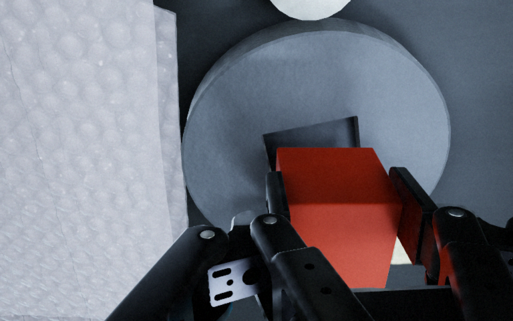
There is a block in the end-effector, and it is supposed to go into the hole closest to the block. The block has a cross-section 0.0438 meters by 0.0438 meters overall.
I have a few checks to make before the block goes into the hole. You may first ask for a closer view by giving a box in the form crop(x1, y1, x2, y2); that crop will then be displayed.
crop(200, 80, 440, 320)
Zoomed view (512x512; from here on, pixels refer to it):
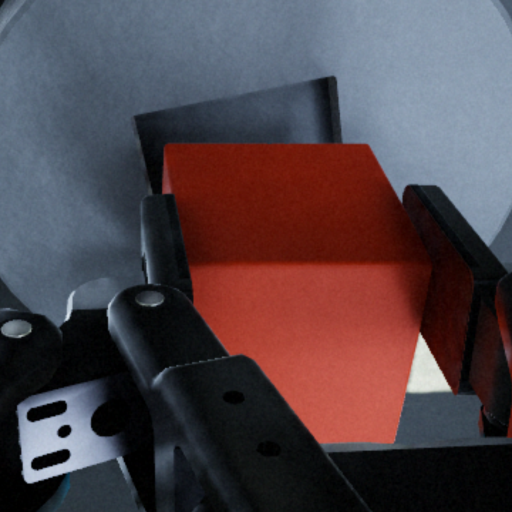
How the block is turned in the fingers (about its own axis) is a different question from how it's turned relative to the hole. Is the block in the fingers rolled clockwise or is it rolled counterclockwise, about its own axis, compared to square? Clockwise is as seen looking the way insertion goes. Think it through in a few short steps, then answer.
Across its leading end, its midline runs from (160, 228) to (354, 227)
Square in the fingers, that would run from (160, 231) to (355, 224)
So it's rolled about 2° clockwise
=> clockwise
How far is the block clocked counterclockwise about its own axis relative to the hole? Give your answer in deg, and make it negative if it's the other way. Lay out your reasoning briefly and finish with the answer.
Across its leading end, its midline runs from (160, 228) to (354, 227)
Matched to the hole, that would run from (162, 246) to (355, 209)
So it's rolled about 13° clockwise
=> -13
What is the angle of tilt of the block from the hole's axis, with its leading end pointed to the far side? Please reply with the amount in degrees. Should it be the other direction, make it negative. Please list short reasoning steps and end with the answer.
Leading end at (257, 228)
30 mm back along its center line: (282, 313)
If it were straight, that would be at (281, 321)
The difference has a component of 7.2 px to the near side
At about 3.72 px/mm, that's 7.2 / 3.72 = 1.9 mm
Its rear end leans asin(1.9 / 30) = 4° that way, so its leading end points to the far side
=> 4
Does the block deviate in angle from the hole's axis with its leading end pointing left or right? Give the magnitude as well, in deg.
1° left
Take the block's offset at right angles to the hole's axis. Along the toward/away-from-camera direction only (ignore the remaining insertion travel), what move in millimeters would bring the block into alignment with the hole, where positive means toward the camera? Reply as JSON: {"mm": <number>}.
{"mm": 5.1}
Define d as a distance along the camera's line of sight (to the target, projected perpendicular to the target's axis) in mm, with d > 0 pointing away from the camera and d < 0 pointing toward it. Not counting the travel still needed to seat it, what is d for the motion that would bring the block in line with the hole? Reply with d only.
-5.1
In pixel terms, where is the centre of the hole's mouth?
(245, 179)
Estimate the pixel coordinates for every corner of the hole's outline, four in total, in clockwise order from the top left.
(129, 116), (336, 75), (351, 237), (167, 270)
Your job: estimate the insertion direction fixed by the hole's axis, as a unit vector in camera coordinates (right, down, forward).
[-0.03, -0.56, 0.83]
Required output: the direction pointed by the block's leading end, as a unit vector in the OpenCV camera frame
[-0.03, -0.50, 0.86]
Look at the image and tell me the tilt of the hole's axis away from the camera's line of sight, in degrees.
36
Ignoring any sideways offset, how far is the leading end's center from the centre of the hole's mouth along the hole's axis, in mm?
11.9 mm
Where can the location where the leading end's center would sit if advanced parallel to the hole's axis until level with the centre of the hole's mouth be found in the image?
(250, 197)
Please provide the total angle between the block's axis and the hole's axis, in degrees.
4
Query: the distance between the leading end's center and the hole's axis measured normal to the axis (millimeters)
5.1
